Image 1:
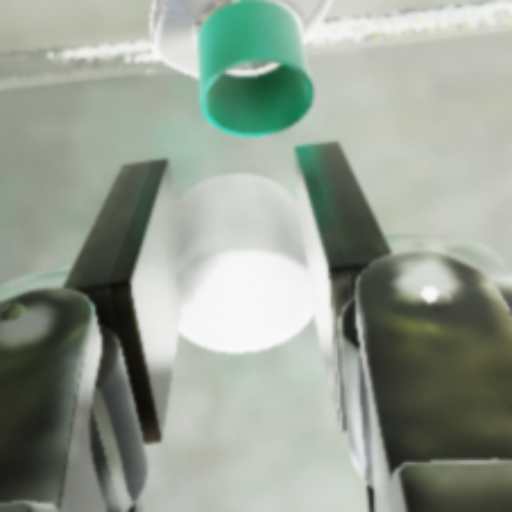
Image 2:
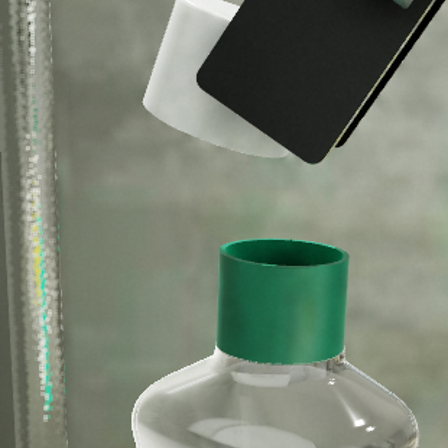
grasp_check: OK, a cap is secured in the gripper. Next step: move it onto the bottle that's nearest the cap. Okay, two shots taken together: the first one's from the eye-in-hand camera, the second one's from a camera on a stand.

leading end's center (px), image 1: [235, 226]
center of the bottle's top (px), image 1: [257, 100]
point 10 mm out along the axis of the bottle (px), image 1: [263, 143]
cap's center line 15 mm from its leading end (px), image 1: [243, 290]
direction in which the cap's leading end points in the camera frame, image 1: [-0.09, -0.56, 0.82]
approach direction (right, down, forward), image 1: [-0.09, -0.78, 0.62]
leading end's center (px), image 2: [216, 128]
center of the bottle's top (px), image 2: [285, 252]
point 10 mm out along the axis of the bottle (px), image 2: [287, 189]
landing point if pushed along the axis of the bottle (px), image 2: [213, 236]
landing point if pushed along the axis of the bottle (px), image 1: [227, 148]

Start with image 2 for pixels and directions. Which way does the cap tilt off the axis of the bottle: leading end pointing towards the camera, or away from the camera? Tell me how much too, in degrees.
away, 5°

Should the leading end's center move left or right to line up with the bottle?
right

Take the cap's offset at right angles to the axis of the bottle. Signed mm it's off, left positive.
11 mm

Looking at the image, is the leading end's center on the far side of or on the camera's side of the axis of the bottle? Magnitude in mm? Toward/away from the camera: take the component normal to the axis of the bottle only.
far side, 9 mm

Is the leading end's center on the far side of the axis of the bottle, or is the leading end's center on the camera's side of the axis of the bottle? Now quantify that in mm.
far side, 9 mm

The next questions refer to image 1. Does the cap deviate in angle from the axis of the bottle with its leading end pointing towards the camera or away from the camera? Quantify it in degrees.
away, 17°
